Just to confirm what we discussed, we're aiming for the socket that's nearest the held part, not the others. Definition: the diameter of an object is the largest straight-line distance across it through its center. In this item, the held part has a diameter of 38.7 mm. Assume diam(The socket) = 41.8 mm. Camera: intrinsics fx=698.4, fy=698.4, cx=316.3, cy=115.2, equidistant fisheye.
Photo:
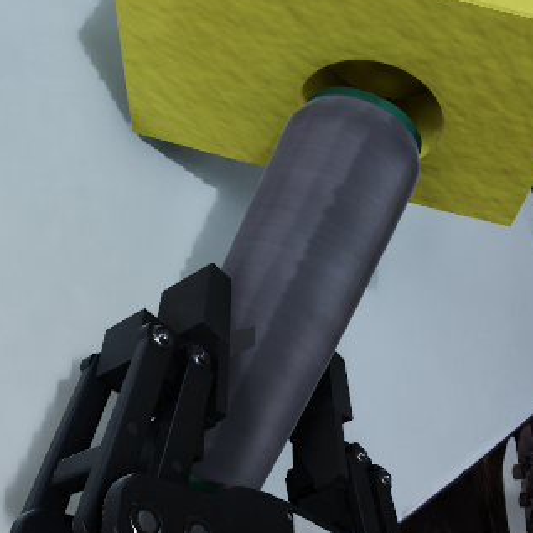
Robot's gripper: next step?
Swing the held part's back end 8° right and 7° toward the camera, pivoting on its leading end. Shift the held part 1 mm right. Then guide it straight in.
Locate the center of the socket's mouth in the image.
(370, 116)
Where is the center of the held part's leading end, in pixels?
(362, 130)
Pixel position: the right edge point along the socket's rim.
(441, 135)
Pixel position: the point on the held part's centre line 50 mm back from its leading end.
(289, 285)
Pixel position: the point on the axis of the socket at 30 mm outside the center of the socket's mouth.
(348, 199)
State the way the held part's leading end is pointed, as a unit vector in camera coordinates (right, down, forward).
[0.38, -0.73, 0.56]
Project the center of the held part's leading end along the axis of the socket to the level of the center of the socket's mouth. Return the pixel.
(366, 115)
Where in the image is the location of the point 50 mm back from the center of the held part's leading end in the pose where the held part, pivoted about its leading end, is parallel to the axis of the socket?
(320, 283)
